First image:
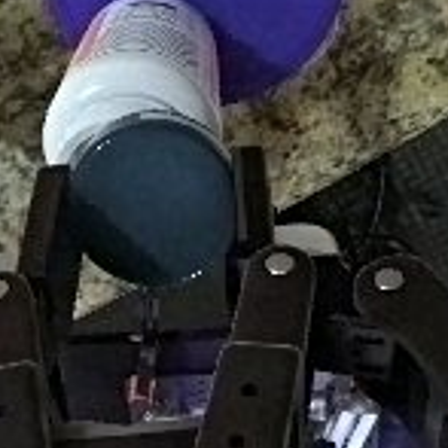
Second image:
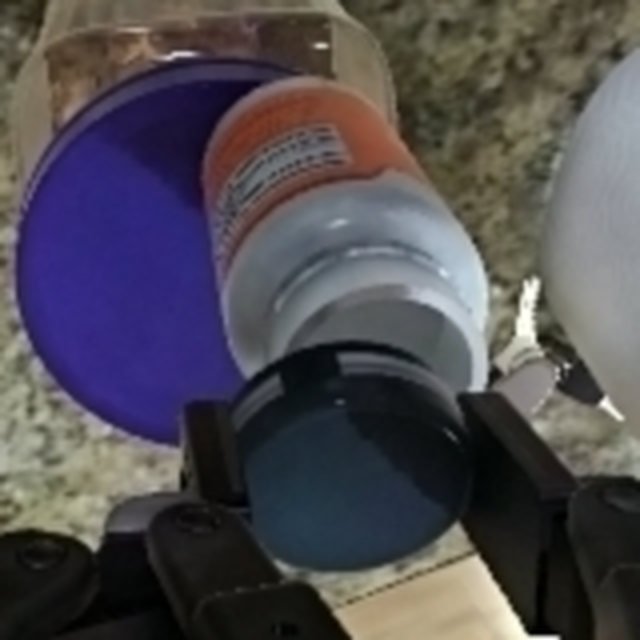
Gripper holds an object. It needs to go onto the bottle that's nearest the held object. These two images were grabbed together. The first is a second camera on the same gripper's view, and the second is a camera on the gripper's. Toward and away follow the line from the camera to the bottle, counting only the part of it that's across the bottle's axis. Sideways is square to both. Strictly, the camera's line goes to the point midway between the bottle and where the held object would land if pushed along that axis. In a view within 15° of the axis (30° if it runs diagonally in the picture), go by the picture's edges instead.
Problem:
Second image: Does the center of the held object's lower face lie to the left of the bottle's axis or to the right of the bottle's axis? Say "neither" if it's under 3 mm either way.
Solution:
left
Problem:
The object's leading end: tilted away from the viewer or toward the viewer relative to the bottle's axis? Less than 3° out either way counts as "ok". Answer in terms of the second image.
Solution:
toward
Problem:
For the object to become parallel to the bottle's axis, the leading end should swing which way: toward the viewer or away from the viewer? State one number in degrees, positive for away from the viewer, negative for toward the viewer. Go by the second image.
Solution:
+8
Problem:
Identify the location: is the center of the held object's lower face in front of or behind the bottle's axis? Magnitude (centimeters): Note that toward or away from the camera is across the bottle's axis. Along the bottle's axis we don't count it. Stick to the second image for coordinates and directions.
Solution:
0.0 cm
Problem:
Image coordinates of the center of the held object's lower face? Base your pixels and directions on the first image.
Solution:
(157, 189)
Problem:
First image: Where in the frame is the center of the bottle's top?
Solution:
(124, 186)
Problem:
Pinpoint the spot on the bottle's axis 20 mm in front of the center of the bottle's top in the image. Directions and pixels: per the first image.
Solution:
(116, 227)
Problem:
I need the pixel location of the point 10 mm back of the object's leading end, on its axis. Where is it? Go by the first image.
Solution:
(153, 204)
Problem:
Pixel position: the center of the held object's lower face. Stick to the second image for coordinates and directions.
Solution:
(337, 432)
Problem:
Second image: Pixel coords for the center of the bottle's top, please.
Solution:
(382, 378)
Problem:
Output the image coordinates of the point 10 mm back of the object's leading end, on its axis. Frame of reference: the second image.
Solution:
(348, 476)
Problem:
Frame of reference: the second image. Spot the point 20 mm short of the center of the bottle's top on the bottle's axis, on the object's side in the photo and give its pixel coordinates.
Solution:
(409, 447)
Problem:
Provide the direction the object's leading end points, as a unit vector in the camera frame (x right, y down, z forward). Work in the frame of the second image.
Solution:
[-0.04, -0.57, 0.82]
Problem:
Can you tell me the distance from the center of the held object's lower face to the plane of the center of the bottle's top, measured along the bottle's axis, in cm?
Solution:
1.0
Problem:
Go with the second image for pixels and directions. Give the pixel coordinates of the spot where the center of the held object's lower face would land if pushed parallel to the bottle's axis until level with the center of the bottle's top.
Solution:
(327, 398)
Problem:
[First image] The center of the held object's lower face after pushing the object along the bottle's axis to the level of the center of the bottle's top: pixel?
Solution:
(159, 170)
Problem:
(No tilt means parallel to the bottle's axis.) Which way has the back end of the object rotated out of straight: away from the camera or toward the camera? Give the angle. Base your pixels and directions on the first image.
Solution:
Toward the camera, 8°
